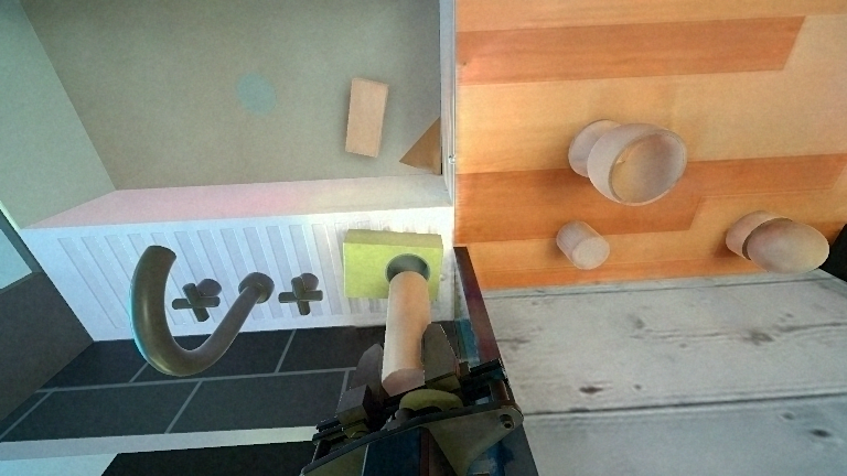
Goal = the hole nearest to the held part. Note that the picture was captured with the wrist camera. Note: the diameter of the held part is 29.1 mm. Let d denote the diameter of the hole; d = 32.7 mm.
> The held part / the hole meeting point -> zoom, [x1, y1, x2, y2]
[310, 210, 540, 440]
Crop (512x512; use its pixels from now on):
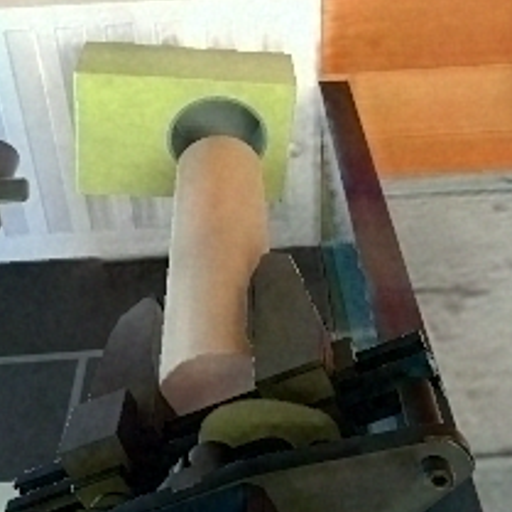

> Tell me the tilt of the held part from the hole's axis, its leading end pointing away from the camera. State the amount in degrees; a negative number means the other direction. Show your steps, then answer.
If it were straight, the held part would be seen about 36° from end-on
It's seen about 35° from end-on
Its tail end leans 36 - 35 = 1° towards the camera, so its leading end points away from the camera
Answer: 1

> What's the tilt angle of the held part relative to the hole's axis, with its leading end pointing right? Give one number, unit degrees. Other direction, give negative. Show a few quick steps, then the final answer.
Leading end at (219, 171)
50 mm back along its center line: (220, 276)
If it were straight, that would be at (219, 277)
The difference has a component of 0.6 px right
At about 3.54 px/mm, that's 0.6 / 3.54 = 0.2 mm
Its tail end leans asin(0.2 / 50) = 0° that way
Answer: 0

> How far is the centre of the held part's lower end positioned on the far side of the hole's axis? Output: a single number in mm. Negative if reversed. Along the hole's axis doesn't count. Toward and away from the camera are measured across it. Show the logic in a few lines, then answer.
Leading end at (219, 171), hole at (217, 140)
Gap along the axis ≈ 9.6 mm
Pushed straight in, it lands at (219, 155)
Its miss has a component of 15.5 px away from the camera
Scale that way ≈ 2.35 px/mm
Offset = 15.5 / 2.35 = 6.6 mm
Answer: 6.6
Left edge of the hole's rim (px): (171, 140)
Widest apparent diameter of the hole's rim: 93 px
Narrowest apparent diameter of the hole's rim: 77 px
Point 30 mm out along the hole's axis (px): (217, 193)
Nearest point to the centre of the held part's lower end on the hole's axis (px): (217, 155)
